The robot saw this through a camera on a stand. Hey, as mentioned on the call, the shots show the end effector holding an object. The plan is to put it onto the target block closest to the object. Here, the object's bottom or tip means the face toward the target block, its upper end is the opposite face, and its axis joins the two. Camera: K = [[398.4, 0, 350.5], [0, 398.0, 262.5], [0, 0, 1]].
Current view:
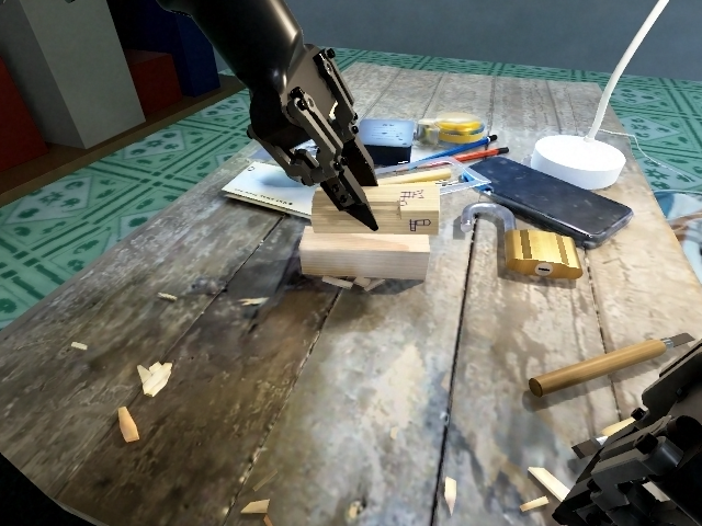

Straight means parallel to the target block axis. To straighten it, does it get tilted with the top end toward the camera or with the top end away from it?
Top away
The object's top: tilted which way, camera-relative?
Toward the camera.
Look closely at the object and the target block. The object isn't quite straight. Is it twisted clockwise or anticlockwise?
clockwise
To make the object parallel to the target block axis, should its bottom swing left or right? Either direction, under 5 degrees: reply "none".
left
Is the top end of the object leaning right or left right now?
Left
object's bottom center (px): (376, 221)
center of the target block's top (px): (364, 238)
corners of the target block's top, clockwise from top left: (304, 225), (427, 229), (430, 252), (298, 247)
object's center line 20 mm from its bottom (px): (374, 202)
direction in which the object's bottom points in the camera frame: [0.14, 0.69, 0.71]
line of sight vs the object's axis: 50 degrees
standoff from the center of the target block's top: 17.8 mm
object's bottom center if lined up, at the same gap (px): (365, 220)
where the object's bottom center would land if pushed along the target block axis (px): (375, 239)
